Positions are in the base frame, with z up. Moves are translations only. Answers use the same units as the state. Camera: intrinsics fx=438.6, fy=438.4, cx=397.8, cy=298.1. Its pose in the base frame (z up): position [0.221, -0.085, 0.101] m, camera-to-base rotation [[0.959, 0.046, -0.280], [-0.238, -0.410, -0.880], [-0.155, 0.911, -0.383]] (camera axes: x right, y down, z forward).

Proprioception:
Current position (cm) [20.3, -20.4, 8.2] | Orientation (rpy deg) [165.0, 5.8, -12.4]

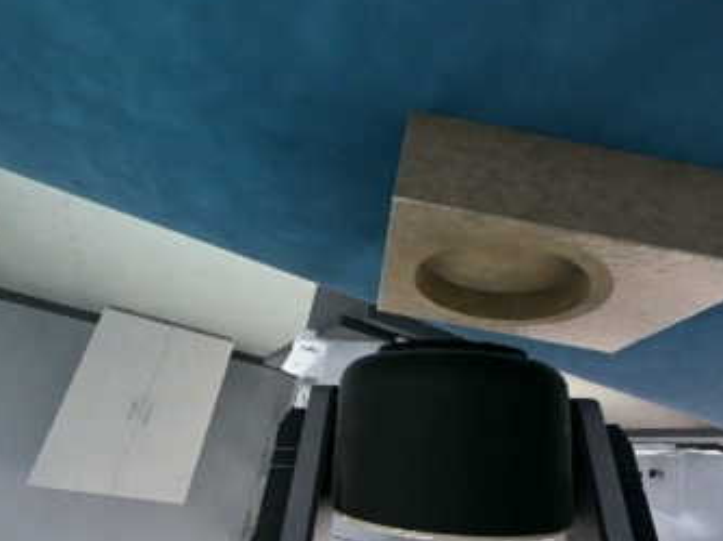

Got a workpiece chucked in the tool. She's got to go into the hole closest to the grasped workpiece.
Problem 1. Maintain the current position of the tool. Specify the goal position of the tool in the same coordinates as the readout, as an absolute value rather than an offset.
[20.3, -20.4, 8.2]
